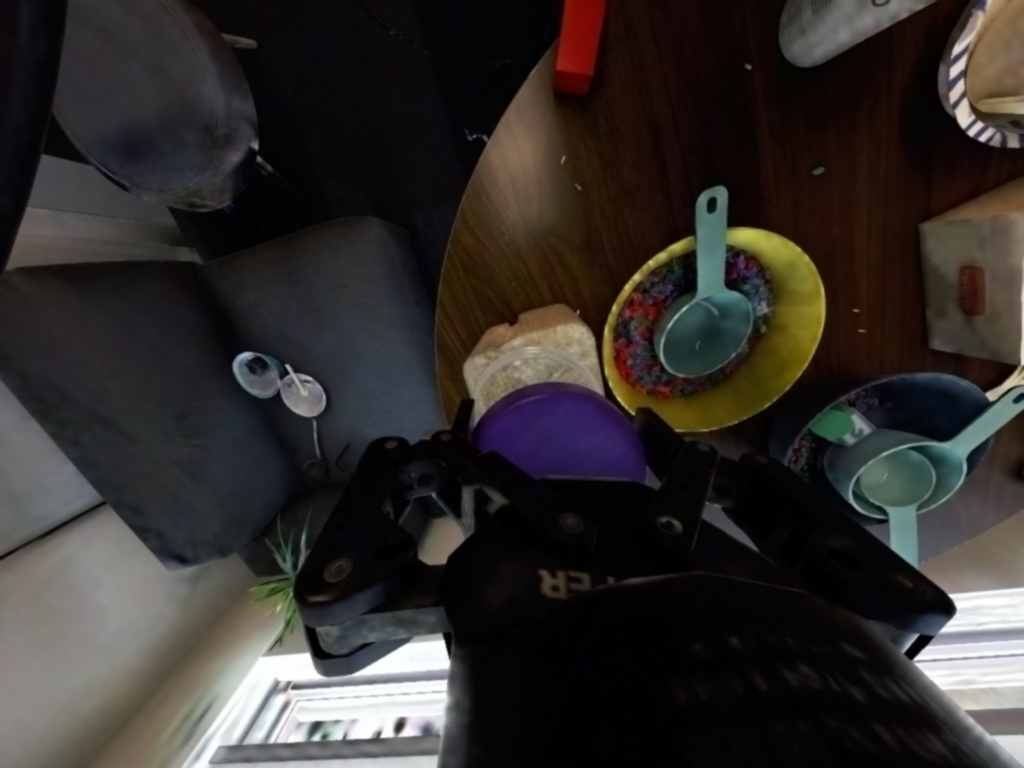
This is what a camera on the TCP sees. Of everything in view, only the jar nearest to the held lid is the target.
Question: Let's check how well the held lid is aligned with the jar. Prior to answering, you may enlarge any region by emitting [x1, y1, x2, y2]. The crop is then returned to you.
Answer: [420, 300, 690, 570]
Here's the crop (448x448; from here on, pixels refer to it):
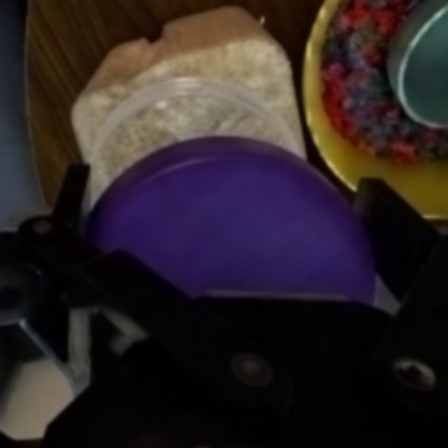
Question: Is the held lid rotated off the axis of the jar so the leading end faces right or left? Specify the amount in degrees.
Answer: Left, 5°
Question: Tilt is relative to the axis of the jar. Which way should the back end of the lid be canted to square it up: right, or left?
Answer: It should be canted left.
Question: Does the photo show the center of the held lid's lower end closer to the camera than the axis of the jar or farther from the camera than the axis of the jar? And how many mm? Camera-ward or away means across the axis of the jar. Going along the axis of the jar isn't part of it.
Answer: Farther, 9.3 mm
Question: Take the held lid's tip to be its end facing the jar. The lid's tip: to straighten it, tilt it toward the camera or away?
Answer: Toward, by 4°.
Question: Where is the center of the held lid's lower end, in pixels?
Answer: [217, 274]
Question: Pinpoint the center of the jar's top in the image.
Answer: [194, 199]
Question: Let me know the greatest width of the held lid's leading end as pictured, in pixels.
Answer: 284 px
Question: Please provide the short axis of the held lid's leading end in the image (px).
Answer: 255 px
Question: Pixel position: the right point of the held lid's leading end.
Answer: [362, 259]
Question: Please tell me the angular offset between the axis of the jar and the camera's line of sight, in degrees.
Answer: 28°
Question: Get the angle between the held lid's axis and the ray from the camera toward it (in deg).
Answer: 33°
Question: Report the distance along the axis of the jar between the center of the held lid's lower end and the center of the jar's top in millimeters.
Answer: 36.0 mm
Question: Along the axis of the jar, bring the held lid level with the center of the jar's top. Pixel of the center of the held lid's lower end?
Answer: [211, 218]
